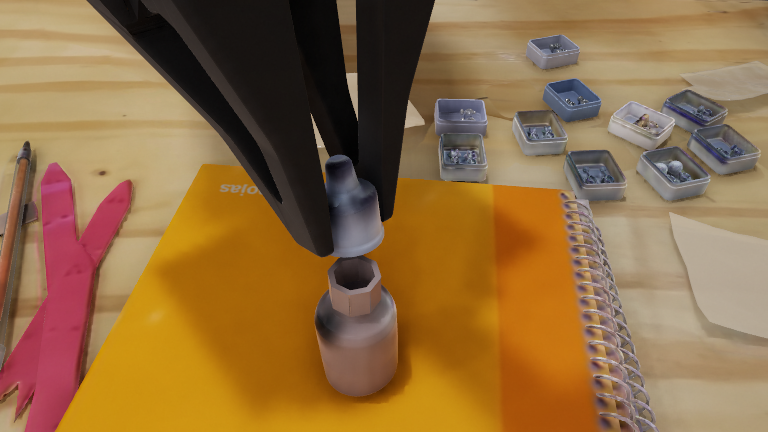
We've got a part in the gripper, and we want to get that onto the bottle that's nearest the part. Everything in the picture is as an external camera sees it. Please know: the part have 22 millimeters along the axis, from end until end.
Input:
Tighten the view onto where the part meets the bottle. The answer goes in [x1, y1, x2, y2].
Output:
[250, 110, 480, 340]
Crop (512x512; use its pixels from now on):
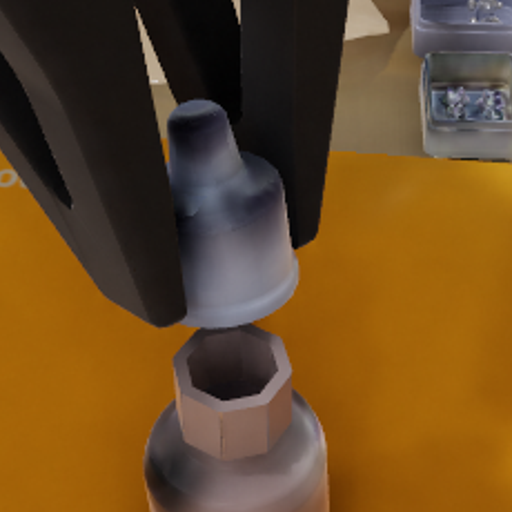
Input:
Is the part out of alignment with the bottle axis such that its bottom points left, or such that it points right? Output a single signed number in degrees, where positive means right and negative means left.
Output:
6
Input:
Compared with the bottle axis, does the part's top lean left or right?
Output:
left
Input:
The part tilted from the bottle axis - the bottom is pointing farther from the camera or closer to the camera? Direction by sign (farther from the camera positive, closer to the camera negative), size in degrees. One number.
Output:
-10
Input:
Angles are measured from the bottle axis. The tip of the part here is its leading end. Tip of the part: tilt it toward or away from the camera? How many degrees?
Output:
Away, 10°
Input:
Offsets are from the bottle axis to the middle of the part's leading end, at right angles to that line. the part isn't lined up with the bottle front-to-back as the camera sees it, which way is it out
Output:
back, away from the camera
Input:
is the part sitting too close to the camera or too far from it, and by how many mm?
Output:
too far from the camera, 10.5 mm
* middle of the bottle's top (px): (232, 365)
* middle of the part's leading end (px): (223, 283)
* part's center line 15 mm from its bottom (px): (204, 168)
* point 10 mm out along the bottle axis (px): (229, 300)
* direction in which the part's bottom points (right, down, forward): [0.10, 0.82, 0.56]
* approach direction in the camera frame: [-0.01, 0.72, 0.69]
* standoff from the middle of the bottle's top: 1.7 mm
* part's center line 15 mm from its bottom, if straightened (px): (219, 181)
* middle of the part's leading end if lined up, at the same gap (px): (231, 354)
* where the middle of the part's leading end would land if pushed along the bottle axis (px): (224, 294)
